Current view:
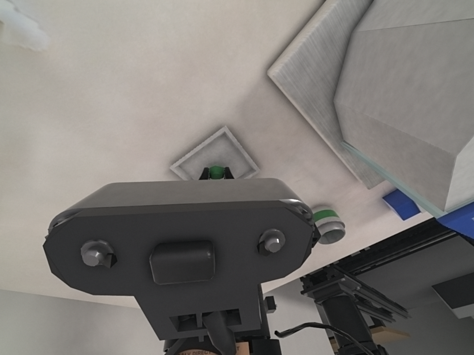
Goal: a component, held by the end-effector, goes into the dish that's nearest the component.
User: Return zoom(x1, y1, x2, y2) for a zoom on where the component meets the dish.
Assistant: zoom(140, 100, 280, 240)
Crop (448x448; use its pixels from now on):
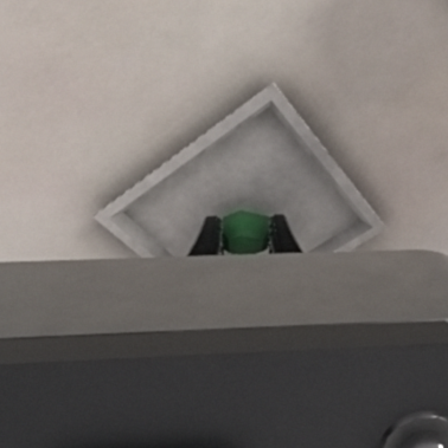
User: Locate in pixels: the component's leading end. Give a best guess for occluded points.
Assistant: (245, 223)
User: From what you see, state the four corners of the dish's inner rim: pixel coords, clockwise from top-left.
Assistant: (109, 218), (271, 101), (372, 227), (225, 315)
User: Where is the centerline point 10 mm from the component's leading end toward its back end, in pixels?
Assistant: (245, 240)
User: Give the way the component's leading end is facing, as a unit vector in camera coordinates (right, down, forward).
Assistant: [-0.09, -0.67, 0.74]
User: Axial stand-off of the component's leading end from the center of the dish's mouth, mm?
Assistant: 4.6 mm
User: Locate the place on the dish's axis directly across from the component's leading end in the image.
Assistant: (245, 230)
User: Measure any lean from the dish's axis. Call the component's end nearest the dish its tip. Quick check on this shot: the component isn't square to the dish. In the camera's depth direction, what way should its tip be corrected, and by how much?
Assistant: Away from the camera, 5°
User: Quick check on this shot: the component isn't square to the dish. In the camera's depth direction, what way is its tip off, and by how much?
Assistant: Toward the camera, 5°
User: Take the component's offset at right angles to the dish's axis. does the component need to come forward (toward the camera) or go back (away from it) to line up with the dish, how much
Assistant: back, 3.1 mm
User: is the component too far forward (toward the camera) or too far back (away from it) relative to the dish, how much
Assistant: too far forward, 3.1 mm
